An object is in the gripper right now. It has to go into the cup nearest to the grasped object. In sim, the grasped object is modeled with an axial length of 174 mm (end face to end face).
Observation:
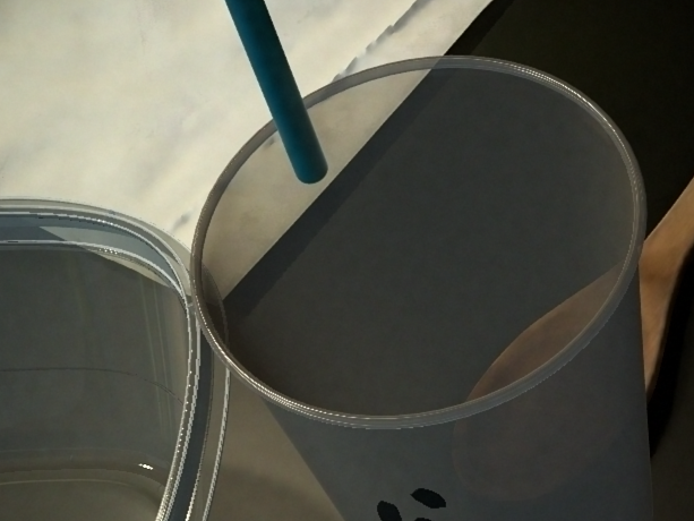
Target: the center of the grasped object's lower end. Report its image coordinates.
(313,173)
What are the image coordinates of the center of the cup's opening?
(412,228)
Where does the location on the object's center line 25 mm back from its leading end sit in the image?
(281,92)
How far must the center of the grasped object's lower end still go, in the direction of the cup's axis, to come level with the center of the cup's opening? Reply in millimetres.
21 mm
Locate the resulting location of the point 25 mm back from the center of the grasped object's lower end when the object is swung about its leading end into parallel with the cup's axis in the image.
(281,91)
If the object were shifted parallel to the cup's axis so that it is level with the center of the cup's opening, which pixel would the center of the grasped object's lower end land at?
(338,237)
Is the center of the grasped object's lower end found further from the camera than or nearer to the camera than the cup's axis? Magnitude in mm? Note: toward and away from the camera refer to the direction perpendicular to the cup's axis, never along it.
4 mm further
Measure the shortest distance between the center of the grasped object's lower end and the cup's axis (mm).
16
